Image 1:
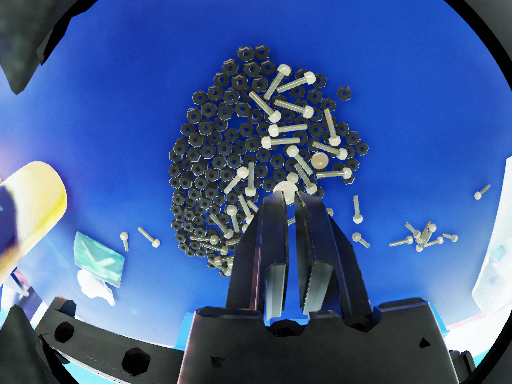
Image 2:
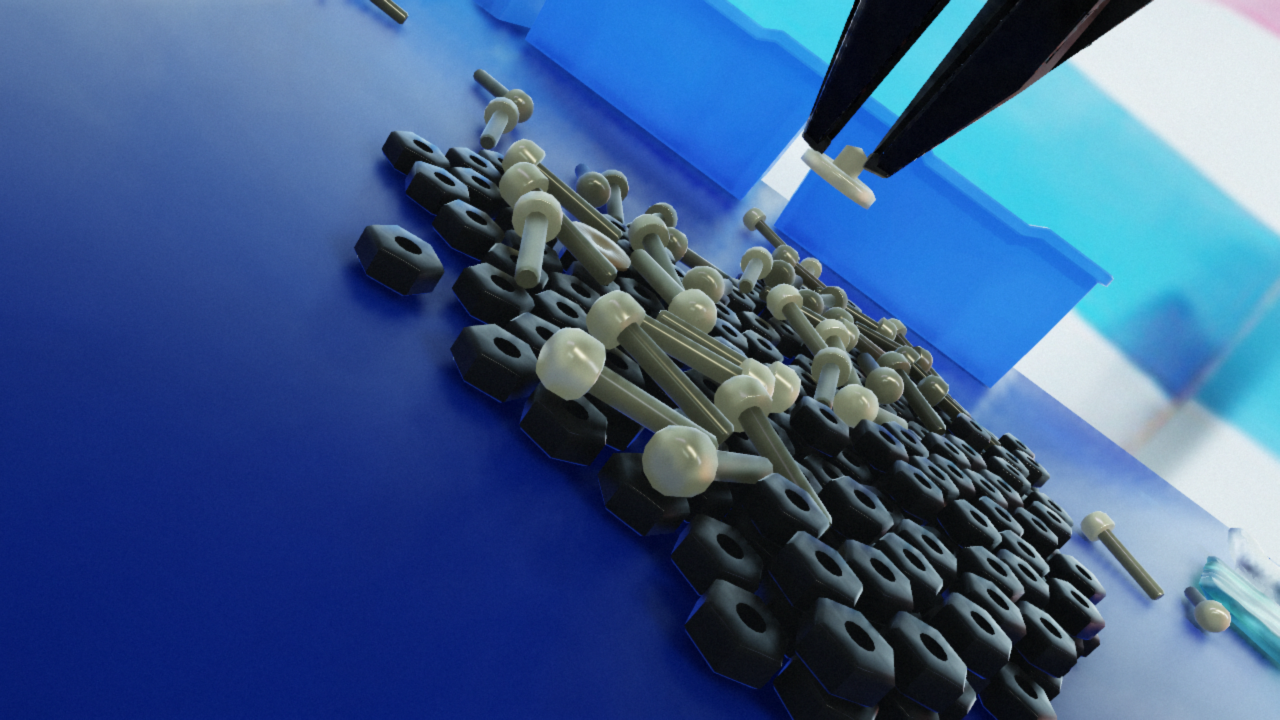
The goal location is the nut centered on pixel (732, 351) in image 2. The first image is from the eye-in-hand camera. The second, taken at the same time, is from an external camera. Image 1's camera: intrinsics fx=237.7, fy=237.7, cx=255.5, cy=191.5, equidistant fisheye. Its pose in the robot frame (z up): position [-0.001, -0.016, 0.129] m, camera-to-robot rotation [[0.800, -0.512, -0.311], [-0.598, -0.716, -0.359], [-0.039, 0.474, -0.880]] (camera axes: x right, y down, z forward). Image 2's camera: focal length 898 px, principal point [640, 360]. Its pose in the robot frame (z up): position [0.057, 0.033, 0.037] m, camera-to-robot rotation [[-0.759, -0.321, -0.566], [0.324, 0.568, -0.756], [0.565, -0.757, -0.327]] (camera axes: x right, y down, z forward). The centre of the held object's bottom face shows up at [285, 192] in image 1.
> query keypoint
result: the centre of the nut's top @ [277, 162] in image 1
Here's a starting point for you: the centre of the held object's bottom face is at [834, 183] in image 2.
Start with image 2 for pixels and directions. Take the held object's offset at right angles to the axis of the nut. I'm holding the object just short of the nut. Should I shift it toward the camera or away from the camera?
I should shift it toward the camera.
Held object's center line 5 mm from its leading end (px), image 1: [286, 197]
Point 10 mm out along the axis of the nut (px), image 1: [278, 169]
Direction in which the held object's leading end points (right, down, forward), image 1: [0.05, -0.46, 0.89]
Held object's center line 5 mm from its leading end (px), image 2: [858, 153]
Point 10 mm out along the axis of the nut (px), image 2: [776, 296]
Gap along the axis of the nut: 26 mm
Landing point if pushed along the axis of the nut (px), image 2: [719, 331]
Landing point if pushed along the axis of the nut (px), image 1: [282, 170]
